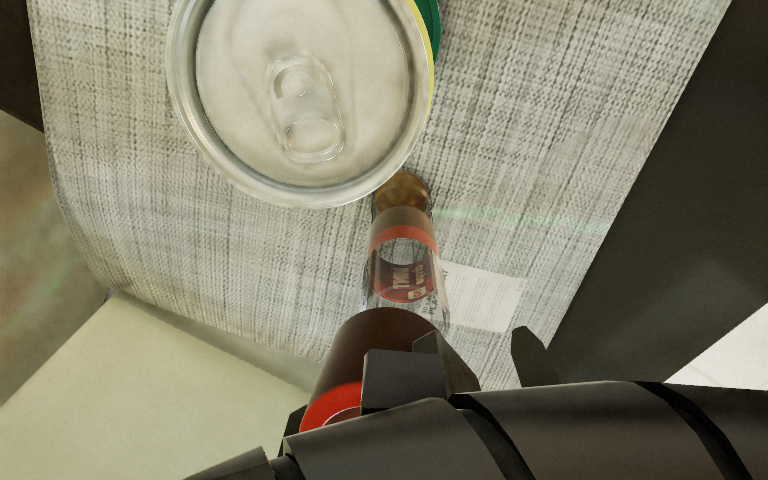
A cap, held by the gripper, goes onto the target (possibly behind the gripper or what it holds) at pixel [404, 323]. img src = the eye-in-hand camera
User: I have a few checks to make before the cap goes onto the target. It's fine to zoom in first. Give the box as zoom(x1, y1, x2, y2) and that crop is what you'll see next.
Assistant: zoom(290, 260, 490, 460)
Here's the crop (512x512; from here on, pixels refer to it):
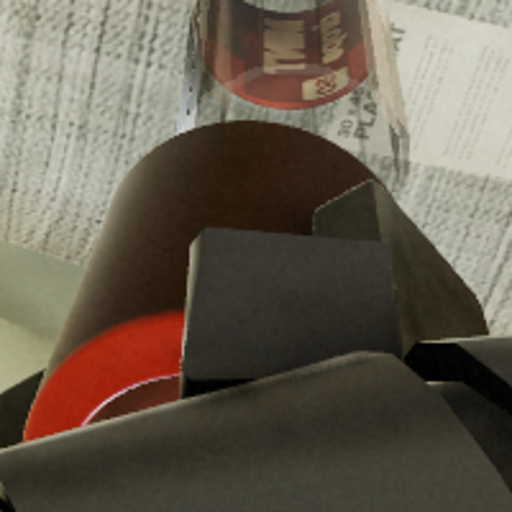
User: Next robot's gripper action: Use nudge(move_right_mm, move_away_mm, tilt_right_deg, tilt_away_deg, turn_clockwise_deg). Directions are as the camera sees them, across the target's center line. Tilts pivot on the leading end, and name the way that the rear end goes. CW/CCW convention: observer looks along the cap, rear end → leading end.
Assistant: nudge(4.7, 0.9, 5, 10, 0)
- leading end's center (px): (256, 261)
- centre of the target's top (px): (292, 162)
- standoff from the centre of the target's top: 21 mm
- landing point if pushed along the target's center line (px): (258, 156)
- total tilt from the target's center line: 11°
